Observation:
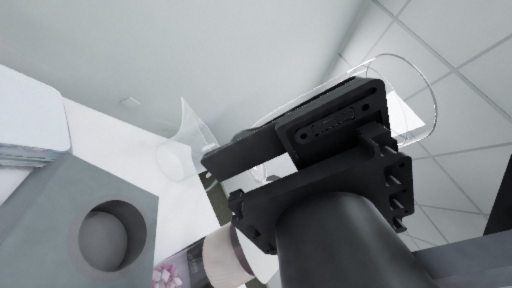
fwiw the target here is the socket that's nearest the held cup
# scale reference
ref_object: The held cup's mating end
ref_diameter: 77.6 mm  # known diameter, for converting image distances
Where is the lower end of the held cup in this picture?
(251, 159)

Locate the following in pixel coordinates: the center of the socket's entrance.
(119, 231)

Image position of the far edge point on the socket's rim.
(143, 218)

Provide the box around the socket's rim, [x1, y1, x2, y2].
[78, 200, 146, 272]

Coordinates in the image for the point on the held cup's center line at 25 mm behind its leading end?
(269, 152)

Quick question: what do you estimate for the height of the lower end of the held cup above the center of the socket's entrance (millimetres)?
177.4

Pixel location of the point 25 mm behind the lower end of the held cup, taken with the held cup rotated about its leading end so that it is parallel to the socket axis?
(269, 150)

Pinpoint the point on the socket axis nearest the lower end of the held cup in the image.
(251, 159)

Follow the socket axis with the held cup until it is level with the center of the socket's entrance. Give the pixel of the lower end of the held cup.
(119, 232)

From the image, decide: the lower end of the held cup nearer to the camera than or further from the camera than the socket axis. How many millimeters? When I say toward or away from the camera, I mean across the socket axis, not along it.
0.5 mm nearer

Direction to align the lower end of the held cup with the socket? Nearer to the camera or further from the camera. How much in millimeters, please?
0.5 mm further

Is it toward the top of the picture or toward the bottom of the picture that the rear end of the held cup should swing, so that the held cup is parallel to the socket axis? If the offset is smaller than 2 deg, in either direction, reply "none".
up

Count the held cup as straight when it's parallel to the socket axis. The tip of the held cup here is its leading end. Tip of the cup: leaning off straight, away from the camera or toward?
Away

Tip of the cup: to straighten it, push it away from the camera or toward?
Toward
